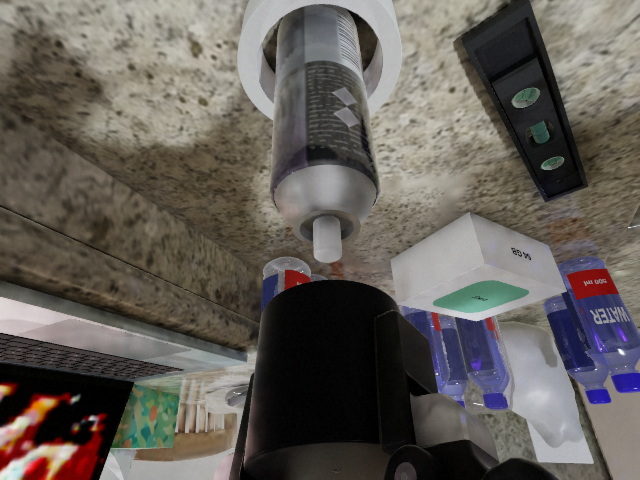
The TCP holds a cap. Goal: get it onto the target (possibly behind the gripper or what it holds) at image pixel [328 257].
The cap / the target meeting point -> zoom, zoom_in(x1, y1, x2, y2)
zoom_in(260, 170, 500, 410)
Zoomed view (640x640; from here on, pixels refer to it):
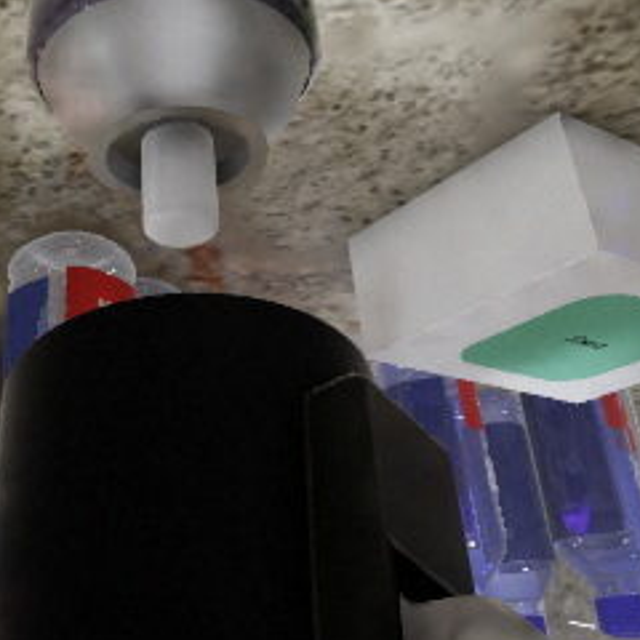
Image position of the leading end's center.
(188, 407)
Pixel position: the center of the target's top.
(181, 233)
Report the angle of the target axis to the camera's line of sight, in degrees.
62
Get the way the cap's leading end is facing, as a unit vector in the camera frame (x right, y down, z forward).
[-0.01, -0.70, 0.71]
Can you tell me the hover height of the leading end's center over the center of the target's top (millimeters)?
29.0
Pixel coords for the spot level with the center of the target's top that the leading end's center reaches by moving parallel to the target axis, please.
(179, 223)
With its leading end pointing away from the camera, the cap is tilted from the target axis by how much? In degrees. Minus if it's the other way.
15
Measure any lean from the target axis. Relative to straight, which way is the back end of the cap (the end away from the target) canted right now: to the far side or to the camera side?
Camera side
